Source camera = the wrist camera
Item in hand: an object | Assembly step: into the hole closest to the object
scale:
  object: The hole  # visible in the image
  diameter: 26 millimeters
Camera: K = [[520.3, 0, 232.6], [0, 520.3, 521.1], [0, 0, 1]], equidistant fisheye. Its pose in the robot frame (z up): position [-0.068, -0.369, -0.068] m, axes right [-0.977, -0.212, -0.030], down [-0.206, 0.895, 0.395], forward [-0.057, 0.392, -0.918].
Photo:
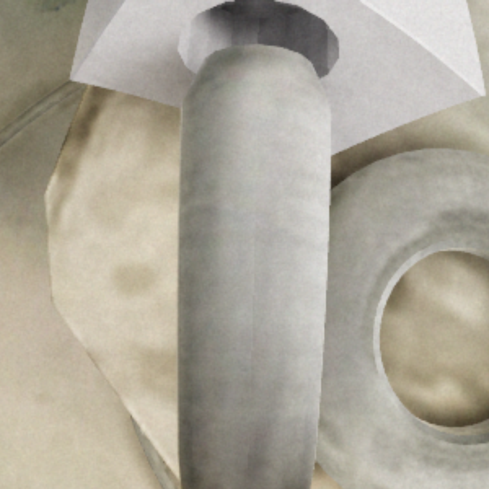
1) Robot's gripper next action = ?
Tilt the object's rear end 14.7° toward the camera, pivoting on its leading end. Then guide it straight in.
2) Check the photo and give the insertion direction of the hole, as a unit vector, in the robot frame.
[0.17, -0.96, -0.23]
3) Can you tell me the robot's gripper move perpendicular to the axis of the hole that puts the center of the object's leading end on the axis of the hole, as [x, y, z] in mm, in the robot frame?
[-0.2, -0.1, 0.2]
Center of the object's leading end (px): [257, 67]
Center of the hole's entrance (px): [258, 50]
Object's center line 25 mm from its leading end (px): [254, 203]
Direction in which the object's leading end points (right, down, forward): [0.02, -0.91, -0.42]
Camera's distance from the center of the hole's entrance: 9.7 cm
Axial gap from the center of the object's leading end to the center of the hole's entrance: 3.9 mm
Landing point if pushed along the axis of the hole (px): [257, 51]
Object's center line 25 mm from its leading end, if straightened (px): [252, 190]
